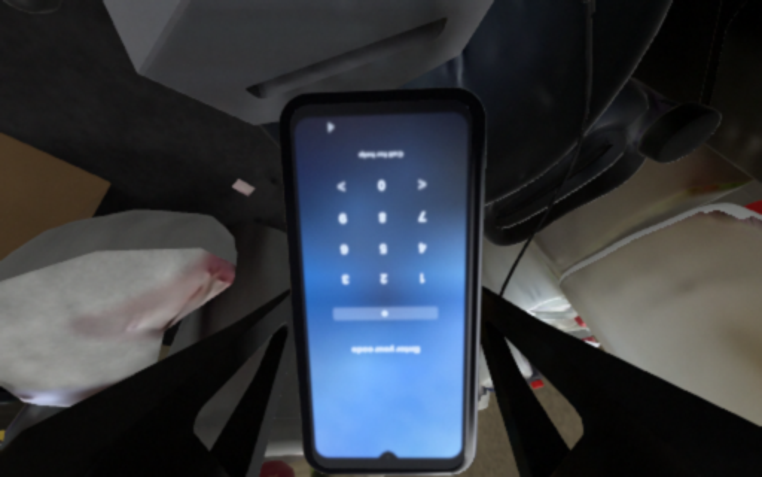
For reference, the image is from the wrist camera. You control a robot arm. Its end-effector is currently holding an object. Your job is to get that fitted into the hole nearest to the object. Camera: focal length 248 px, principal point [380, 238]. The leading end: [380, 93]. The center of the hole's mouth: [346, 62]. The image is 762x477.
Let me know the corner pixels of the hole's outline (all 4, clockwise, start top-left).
[243, 88], [449, 15], [440, 37], [260, 100]

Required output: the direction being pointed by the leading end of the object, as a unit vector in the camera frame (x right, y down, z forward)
[-0.03, -0.99, -0.13]

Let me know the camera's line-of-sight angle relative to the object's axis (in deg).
67°

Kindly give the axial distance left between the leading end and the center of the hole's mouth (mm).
18.6 mm

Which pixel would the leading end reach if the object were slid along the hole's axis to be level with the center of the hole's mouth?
[366, 41]

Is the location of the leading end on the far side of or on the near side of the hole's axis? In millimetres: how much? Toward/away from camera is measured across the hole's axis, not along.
near side, 9.3 mm

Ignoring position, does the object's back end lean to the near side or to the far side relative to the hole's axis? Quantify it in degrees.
near side, 6°

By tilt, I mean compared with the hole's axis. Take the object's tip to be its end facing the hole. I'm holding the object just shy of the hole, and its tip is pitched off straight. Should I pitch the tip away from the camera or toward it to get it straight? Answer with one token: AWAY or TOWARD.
TOWARD

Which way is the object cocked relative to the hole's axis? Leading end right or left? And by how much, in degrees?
right, 15°
